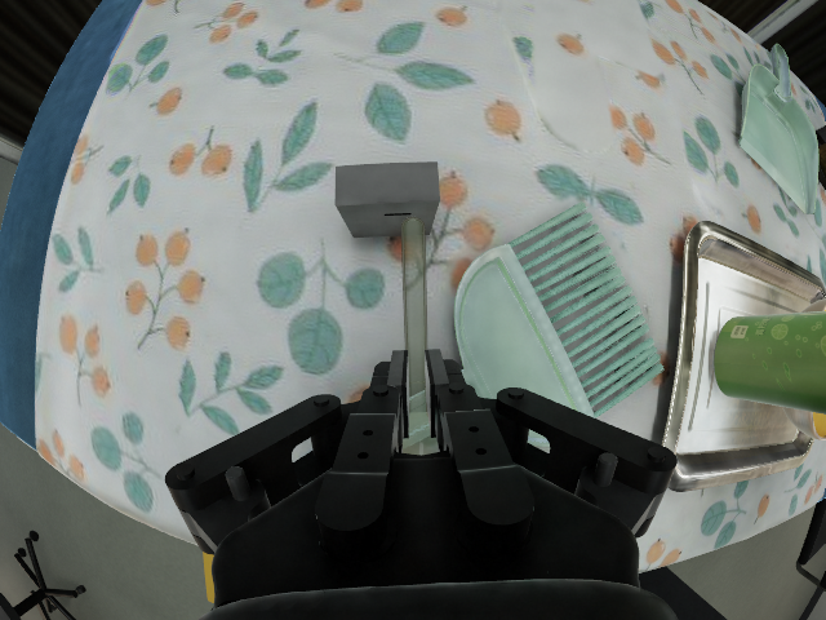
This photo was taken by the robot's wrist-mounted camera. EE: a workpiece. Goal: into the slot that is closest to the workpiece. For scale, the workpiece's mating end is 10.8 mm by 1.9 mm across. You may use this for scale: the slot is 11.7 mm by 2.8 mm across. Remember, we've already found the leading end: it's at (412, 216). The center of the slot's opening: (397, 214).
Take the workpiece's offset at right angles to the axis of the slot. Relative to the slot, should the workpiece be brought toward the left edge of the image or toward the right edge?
It should be brought toward the left edge.
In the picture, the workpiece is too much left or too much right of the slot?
Too much right
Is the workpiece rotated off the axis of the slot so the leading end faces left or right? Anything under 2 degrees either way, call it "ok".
ok
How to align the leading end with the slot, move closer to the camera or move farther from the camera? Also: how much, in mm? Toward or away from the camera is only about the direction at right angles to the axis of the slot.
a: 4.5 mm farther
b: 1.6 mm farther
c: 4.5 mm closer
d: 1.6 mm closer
c
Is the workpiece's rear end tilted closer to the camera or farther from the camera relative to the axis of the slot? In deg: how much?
1 degree farther
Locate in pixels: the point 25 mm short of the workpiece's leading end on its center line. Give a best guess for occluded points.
(414, 272)
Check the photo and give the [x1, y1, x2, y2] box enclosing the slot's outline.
[384, 213, 411, 215]
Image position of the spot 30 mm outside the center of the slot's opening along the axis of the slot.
(400, 282)
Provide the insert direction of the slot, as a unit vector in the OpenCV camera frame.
[-0.04, -1.00, 0.04]
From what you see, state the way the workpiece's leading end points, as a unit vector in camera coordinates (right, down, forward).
[-0.03, -1.00, 0.02]
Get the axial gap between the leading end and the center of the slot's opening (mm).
0.0
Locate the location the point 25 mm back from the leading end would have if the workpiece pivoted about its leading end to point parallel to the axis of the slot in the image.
(415, 272)
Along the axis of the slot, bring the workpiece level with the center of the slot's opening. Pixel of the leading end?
(412, 216)
